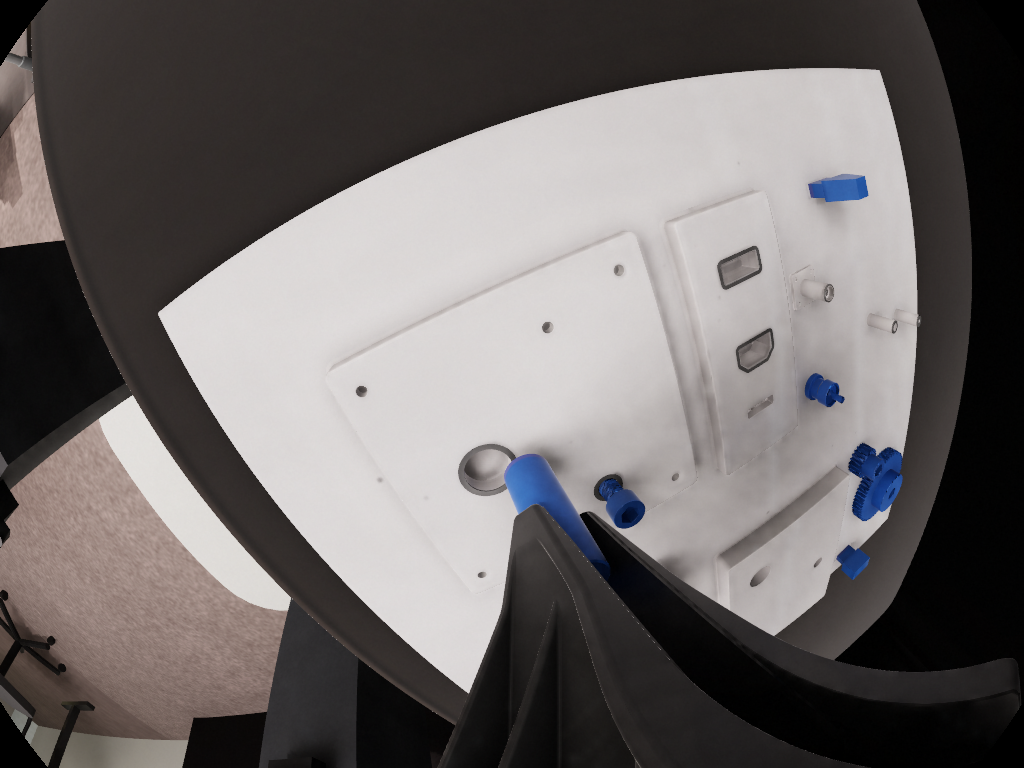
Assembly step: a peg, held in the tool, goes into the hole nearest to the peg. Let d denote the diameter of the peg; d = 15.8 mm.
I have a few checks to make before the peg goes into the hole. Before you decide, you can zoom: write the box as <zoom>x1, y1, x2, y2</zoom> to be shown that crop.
<zoom>390, 310, 600, 520</zoom>
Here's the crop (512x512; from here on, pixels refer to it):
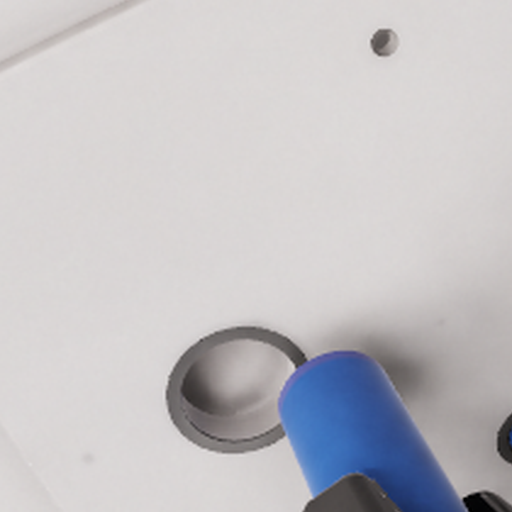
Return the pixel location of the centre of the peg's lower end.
x=332, y=396
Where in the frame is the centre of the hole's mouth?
x=240, y=392
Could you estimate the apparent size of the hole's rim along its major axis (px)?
120 px
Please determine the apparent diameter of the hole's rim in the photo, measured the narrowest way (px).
99 px
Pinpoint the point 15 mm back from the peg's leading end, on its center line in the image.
x=366, y=463
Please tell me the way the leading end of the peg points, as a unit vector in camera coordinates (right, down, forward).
[-0.25, -0.39, 0.88]
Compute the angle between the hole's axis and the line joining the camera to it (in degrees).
32 degrees
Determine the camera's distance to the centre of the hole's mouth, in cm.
14.5 cm
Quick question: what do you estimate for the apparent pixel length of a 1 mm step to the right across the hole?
7.0
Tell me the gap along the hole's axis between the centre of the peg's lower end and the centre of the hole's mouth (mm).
7 mm
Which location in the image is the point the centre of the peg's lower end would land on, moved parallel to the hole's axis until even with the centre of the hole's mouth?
x=320, y=371
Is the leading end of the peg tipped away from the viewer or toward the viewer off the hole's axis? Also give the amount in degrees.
toward, 5 degrees
